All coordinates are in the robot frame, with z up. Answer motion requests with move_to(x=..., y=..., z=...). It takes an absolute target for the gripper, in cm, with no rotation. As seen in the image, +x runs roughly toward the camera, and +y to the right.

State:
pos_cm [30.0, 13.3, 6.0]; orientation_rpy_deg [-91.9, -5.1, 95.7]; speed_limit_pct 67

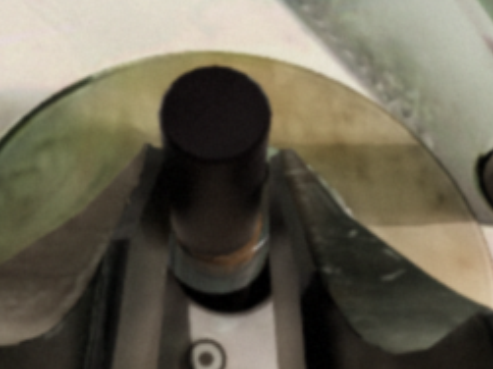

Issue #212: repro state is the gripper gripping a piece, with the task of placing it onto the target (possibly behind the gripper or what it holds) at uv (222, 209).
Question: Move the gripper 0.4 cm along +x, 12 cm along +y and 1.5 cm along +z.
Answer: move_to(x=30.4, y=25.3, z=7.5)
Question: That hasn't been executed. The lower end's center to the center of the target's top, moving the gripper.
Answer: move_to(x=29.5, y=13.4, z=5.5)
